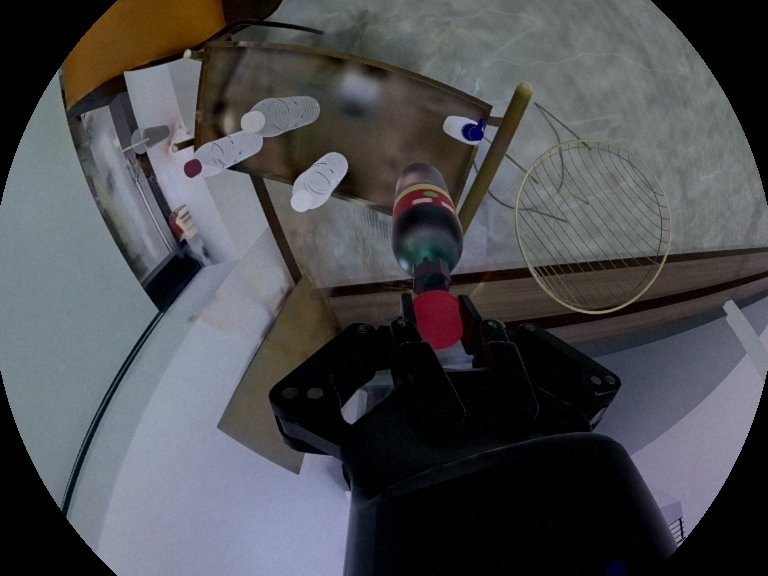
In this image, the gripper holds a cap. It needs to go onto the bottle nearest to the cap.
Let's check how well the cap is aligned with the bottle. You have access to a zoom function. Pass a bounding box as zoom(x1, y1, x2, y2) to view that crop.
zoom(400, 230, 510, 340)
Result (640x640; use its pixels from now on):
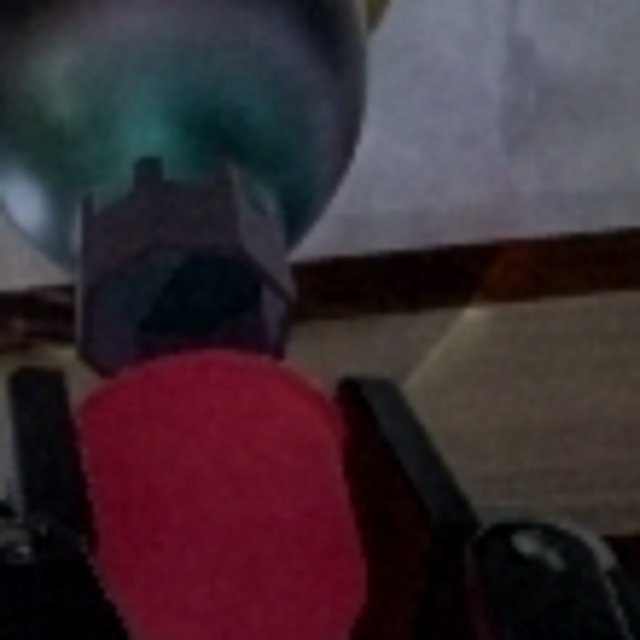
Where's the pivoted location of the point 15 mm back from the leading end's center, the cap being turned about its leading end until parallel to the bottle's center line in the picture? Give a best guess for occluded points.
(208, 569)
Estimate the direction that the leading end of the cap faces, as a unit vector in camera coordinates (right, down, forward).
[0.03, -0.63, 0.77]
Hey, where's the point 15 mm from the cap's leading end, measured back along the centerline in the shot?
(214, 568)
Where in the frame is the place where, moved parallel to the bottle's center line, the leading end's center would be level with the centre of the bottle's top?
(188, 362)
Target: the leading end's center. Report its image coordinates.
(198, 465)
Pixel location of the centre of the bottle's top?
(184, 329)
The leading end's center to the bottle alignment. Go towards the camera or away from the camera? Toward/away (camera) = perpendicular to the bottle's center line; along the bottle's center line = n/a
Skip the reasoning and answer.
towards
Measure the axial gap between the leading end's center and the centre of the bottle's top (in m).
0.0171
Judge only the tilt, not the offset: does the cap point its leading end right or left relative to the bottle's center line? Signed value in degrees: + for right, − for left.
-2.3
